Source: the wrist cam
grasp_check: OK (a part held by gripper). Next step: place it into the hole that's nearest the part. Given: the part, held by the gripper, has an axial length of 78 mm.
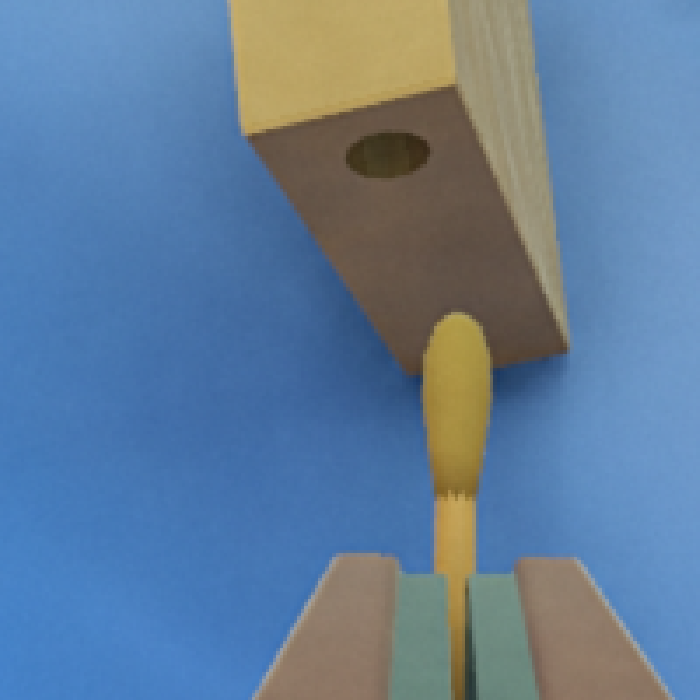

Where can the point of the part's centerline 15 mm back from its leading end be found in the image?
(455, 524)

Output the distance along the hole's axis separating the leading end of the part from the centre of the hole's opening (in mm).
13.5

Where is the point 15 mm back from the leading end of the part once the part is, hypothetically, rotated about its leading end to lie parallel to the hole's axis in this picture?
(481, 522)

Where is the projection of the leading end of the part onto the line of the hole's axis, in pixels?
(407, 332)

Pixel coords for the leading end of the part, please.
(458, 316)

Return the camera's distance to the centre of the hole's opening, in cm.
13.2 cm

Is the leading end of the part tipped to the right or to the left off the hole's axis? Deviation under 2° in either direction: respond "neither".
right

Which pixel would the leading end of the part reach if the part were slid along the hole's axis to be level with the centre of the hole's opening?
(438, 138)

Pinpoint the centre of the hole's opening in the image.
(388, 155)

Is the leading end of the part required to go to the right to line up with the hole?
no

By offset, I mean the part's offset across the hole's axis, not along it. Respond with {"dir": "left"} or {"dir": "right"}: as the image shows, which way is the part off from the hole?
{"dir": "right"}
